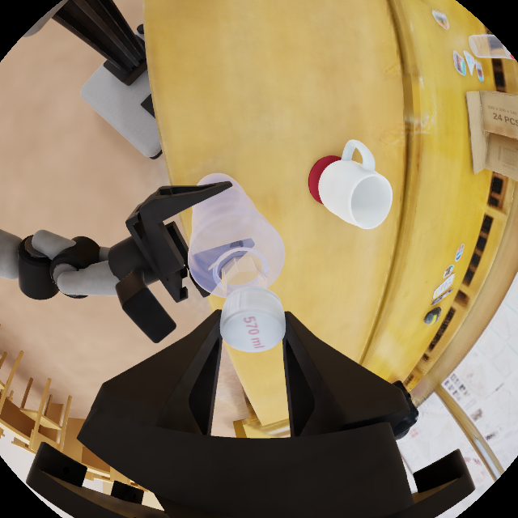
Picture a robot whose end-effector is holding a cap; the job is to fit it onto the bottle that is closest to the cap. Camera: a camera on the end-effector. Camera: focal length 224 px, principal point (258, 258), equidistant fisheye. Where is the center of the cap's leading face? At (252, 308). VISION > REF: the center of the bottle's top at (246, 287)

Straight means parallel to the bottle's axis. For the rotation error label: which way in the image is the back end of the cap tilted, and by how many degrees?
Left, 12°

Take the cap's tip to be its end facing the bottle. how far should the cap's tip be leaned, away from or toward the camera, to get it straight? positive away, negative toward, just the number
-5°

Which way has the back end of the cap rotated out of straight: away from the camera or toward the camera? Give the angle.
Toward the camera, 5°

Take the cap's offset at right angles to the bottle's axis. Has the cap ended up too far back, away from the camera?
Yes

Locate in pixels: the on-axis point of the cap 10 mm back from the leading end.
(252, 321)

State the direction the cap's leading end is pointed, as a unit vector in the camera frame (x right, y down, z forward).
[-0.01, -0.48, 0.88]

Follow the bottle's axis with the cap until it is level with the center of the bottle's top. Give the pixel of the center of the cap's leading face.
(247, 291)

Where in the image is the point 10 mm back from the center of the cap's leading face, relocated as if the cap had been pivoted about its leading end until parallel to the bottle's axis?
(257, 321)
